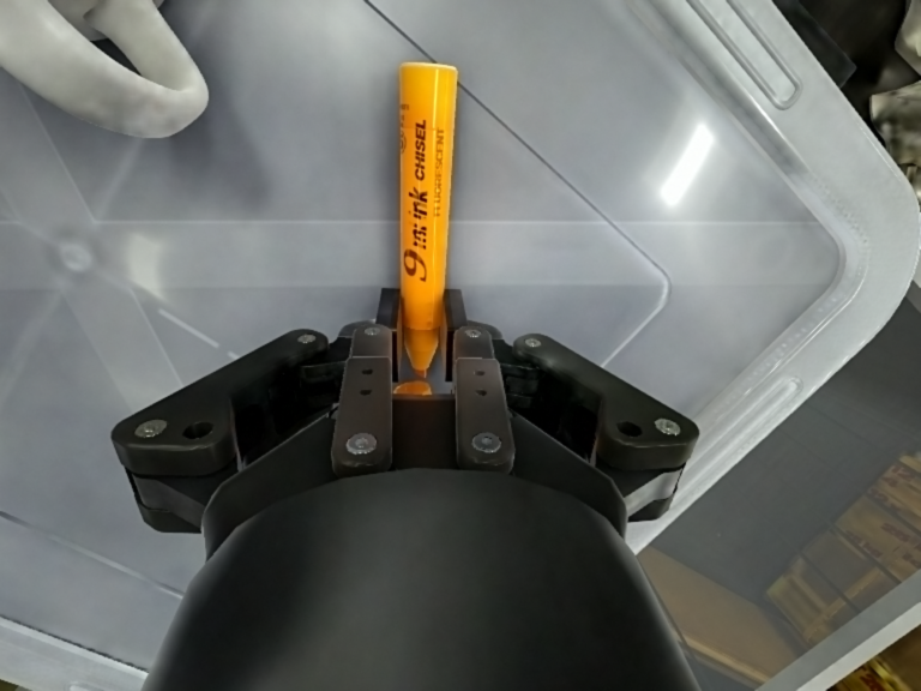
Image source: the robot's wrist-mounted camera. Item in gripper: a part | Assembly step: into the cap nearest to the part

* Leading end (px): (421, 376)
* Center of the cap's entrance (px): (411, 389)
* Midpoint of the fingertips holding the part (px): (421, 311)
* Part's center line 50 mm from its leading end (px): (424, 265)
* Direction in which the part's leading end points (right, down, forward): [-0.06, 0.89, 0.44]
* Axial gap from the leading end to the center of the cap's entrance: 0.49 cm
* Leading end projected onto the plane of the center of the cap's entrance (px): (423, 386)

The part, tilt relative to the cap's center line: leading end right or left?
Left

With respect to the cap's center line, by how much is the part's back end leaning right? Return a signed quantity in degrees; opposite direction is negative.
+11

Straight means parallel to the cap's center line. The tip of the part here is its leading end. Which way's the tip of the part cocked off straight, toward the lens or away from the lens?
Away

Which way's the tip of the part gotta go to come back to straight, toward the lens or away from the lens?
Toward

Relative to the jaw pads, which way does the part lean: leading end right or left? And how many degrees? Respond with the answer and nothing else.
0 degrees
